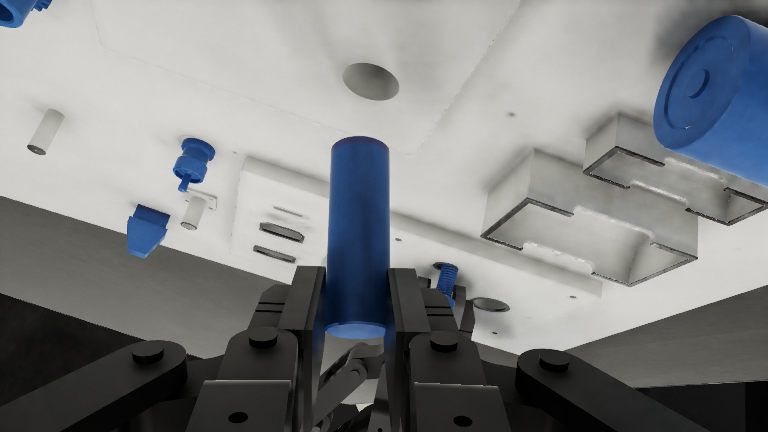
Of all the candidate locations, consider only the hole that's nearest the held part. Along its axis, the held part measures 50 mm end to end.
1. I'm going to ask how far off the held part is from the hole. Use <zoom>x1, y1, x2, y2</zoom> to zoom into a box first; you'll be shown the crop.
<zoom>130, 60, 480, 410</zoom>
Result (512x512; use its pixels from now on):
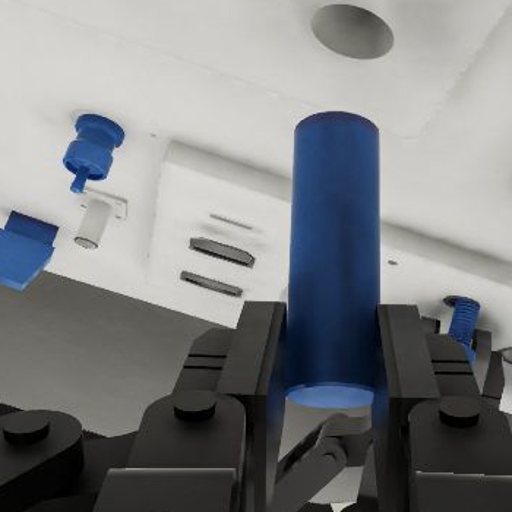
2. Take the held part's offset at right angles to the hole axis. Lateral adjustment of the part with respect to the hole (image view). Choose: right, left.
Left
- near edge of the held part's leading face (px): [343, 109]
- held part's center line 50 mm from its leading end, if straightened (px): [264, 386]
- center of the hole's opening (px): [352, 33]
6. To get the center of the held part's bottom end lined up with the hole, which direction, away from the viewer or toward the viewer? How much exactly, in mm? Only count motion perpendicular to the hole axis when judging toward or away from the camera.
away, 0.6 mm
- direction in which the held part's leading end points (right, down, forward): [0.00, -0.92, 0.40]
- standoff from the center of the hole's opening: 22.6 mm
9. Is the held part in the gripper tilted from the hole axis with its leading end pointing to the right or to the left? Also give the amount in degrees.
left, 12.8 degrees
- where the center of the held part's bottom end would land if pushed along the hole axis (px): [364, 35]
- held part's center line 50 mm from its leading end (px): [331, 395]
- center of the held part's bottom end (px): [336, 131]
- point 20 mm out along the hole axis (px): [327, 117]
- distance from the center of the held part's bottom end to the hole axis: 2.5 mm
